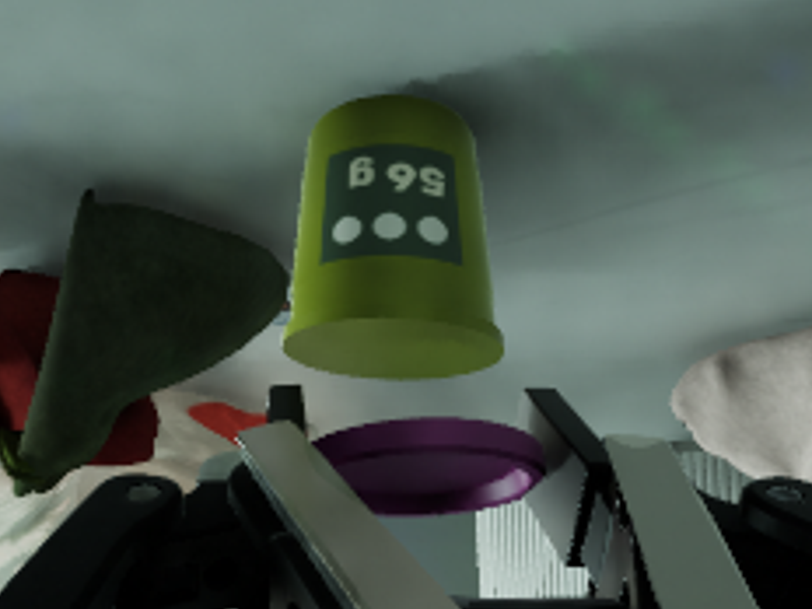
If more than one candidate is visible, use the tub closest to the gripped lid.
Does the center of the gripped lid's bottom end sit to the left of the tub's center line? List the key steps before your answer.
Leading end at (417, 459), tub at (391, 353)
Gap along the axis ≈ 22.3 mm
Pushed straight on, it lands at (420, 355)
Its miss has a component of 29.1 px to the right
Scale that way ≈ 4.75 px/mm
Offset = 29.1 / 4.75 = 6.1 mm
Final answer: No
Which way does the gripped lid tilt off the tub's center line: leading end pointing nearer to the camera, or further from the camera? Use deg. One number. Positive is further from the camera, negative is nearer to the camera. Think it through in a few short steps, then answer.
If it were straight, the gripped lid would be seen about 82° from end-on
It's seen about 73° from end-on
Its back end leans 82 - 73 = 9° nearer to the camera, so its leading end points further from the camera
Final answer: +9
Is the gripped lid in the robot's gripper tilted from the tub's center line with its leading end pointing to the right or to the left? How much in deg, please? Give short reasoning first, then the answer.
Leading end at (417, 459)
10 mm back along its center line: (420, 506)
If it were straight, that would be at (416, 508)
The difference has a component of 4.0 px to the right
At about 4.99 px/mm, that's 4.0 / 4.99 = 0.8 mm
Its back end leans asin(0.8 / 10) = 5° that way, so its leading end points to the left
Final answer: Left, 5°
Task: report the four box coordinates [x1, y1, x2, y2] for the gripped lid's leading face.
[296, 416, 543, 491]
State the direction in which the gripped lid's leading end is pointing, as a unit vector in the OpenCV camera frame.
[0.00, -0.93, 0.37]
